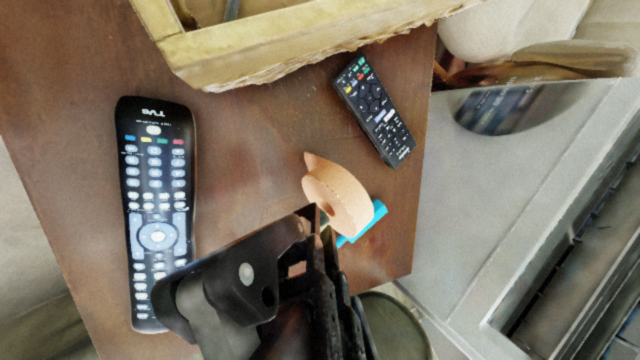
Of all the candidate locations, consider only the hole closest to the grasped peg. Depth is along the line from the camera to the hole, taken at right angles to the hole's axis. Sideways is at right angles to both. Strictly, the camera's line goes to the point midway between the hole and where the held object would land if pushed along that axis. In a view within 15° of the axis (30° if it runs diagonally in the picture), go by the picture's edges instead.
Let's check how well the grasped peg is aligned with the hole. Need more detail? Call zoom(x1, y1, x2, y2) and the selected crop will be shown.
zoom(260, 160, 360, 260)
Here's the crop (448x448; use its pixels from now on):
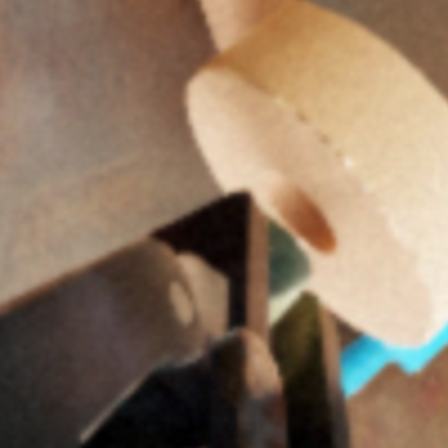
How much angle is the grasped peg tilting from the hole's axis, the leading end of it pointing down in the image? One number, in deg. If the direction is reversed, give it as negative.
-6
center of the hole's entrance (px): [298, 212]
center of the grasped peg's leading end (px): [274, 242]
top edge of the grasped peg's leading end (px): [236, 206]
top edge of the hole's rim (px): [264, 172]
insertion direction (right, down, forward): [0.73, -0.57, 0.38]
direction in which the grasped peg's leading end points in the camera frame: [0.64, -0.62, 0.45]
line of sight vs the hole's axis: 71°
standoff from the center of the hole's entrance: 9.7 mm
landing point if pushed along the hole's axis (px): [313, 208]
